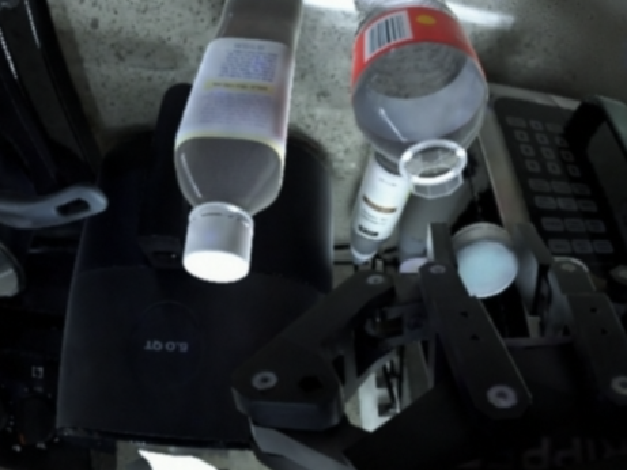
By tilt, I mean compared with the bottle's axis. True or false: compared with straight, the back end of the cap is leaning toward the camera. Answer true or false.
true

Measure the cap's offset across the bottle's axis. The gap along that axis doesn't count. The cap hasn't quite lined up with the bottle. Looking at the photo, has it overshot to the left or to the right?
It has overshot to the right.

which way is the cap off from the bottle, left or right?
right

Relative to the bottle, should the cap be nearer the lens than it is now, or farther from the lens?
Nearer

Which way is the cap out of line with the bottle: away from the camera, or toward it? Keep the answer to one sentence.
It is out of line away from the camera.

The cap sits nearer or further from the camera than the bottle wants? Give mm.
Further, 14.4 mm.
